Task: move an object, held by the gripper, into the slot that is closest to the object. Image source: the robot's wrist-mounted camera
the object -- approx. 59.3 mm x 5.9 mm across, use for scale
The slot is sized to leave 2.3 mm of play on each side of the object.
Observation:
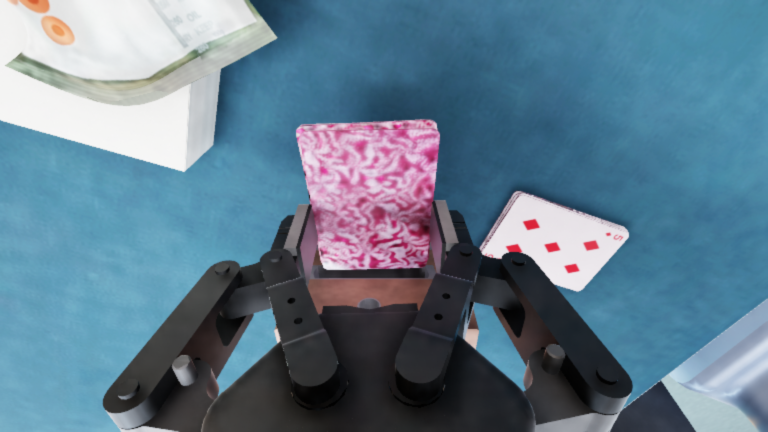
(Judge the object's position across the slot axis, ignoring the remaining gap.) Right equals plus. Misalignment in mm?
2 mm
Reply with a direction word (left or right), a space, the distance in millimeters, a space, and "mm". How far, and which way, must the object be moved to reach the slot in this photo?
left 2 mm
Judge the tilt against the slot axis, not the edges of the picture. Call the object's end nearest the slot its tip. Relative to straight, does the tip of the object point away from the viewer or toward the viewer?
away
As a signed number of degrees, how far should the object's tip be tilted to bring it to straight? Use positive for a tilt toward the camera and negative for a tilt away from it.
+11°
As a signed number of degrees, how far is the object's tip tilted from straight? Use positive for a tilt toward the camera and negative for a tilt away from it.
-11°
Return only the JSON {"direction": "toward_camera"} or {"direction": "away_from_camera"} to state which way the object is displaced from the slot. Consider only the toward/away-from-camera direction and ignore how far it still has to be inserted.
{"direction": "away_from_camera"}
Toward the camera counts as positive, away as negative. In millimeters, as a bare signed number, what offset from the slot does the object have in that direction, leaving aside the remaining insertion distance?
-4
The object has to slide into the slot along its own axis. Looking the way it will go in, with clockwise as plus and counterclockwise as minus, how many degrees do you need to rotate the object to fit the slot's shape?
+2°
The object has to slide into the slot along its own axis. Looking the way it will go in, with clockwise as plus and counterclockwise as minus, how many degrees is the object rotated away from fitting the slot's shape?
-2°
